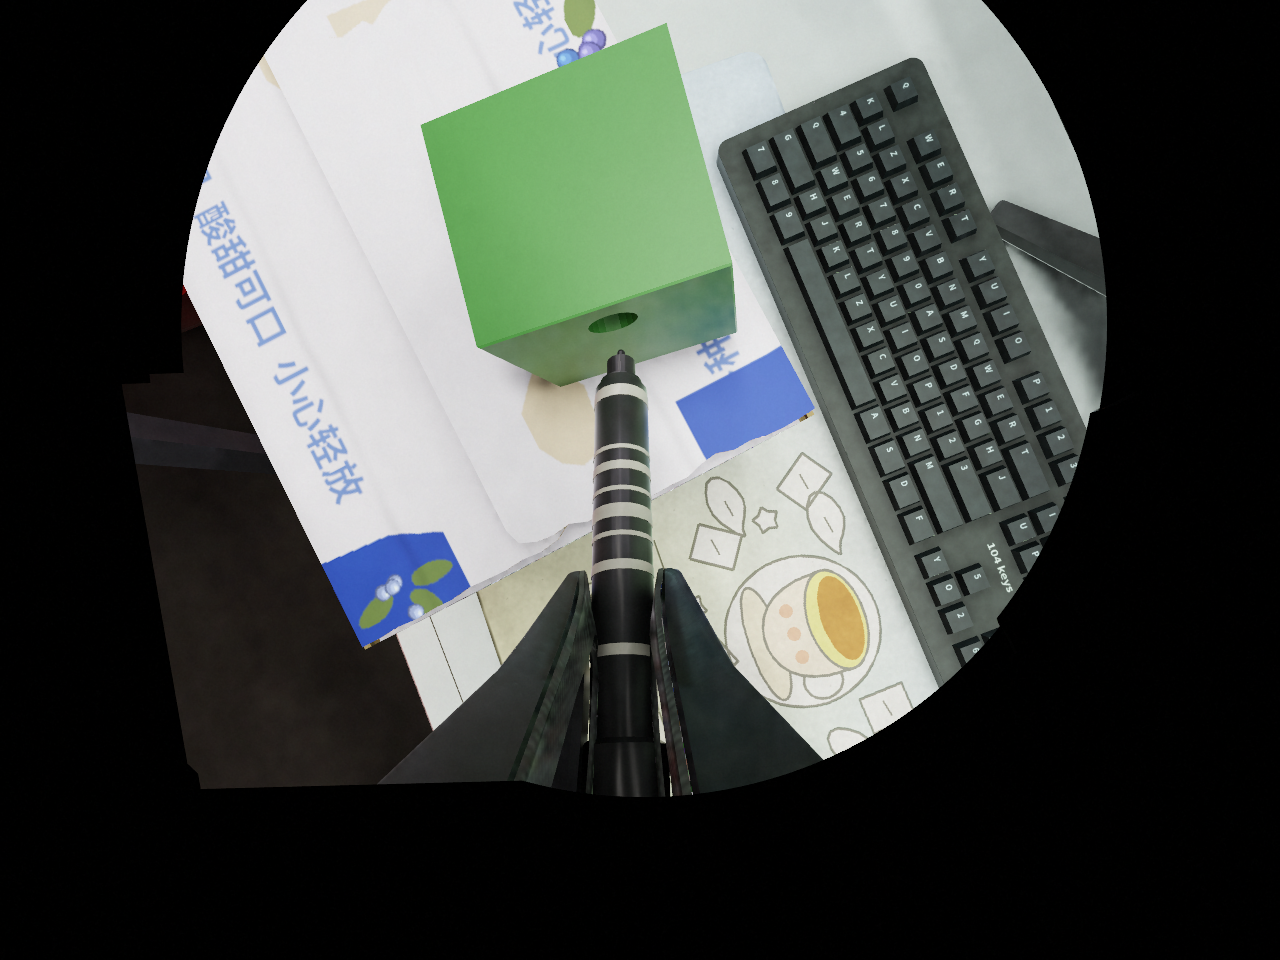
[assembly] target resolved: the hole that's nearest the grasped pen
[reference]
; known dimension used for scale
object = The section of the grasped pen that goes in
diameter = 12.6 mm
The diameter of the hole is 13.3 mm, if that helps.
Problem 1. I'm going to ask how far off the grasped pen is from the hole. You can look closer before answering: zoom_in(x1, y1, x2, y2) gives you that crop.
zoom_in(480, 260, 750, 530)
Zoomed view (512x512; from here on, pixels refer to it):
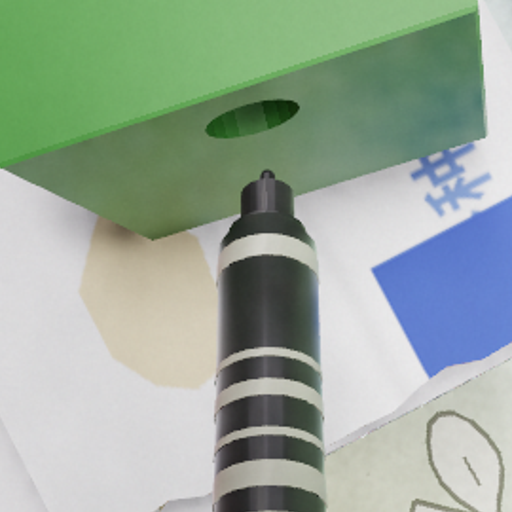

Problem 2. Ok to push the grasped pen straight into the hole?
Not yet. Swing the grasped pen's tail end 11 deg to the right and 27 deg further from the camera, pivoting on its leading end. Shift the grasped pen 7 mm further from the camera. Then guide it straight in.
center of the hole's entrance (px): (252, 119)
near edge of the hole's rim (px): (248, 104)
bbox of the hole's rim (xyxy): [205, 99, 299, 138]
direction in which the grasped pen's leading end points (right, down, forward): [-0.02, -0.88, 0.48]
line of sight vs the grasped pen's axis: 49 deg
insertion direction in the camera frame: [-0.25, -0.97, 0.04]
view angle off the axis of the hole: 72 deg
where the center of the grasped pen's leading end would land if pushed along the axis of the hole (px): (249, 103)
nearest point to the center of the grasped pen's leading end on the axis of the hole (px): (269, 184)
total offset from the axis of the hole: 7 mm
